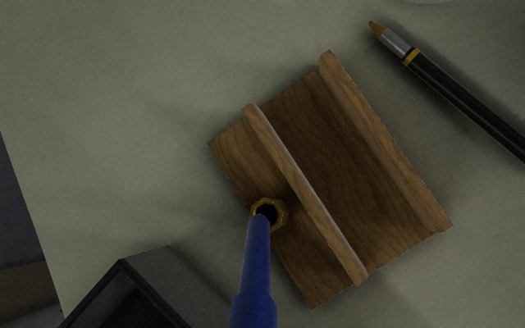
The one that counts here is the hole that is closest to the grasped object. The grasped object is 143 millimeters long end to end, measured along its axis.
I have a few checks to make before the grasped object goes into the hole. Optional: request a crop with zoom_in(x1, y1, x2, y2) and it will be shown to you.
zoom_in(200, 160, 300, 260)
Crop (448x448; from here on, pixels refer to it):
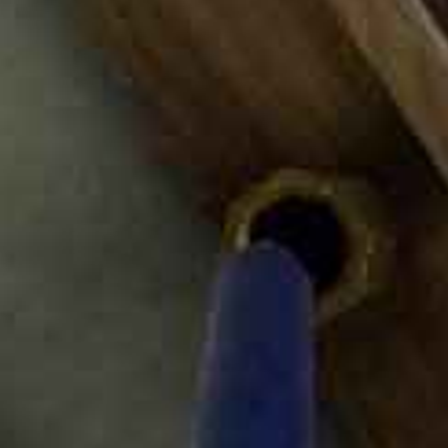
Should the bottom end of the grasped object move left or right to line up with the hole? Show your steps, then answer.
Leading end at (264, 249), hole at (295, 248)
Gap along the axis ≈ 0.7 mm
Pushed straight in, it lands at (265, 249)
Its miss has a component of 29.4 px left
Scale that way ≈ 8.69 px/mm
Offset = 29.4 / 8.69 = 3.4 mm
Answer: Right
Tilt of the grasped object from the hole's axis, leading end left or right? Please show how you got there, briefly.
Leading end at (264, 249)
50 mm back along its center line: (254, 410)
If it were straight, that would be at (175, 271)
The difference has a component of 75.4 px right
At about 10.92 px/mm, that's 75.4 / 10.92 = 6.9 mm
Its tail end leans asin(6.9 / 50) = 8° that way, so its leading end points left
Answer: Left
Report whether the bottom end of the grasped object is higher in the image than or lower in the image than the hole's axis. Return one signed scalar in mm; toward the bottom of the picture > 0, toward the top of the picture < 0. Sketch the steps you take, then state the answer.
Leading end at (264, 249), hole at (295, 248)
Gap along the axis ≈ 0.7 mm
Pushed straight in, it lands at (265, 249)
Its miss has a component of 0.9 px toward the bottom of the picture
Scale that way ≈ 8.84 px/mm
Offset = 0.9 / 8.84 = 0.1 mm
Answer: 0.1
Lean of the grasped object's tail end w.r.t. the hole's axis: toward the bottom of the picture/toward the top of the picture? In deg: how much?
Down, 14 degrees
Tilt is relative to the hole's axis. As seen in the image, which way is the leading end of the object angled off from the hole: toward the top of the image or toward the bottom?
top
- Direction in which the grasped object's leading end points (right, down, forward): [0.01, -0.18, 0.98]
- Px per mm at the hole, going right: 8.7
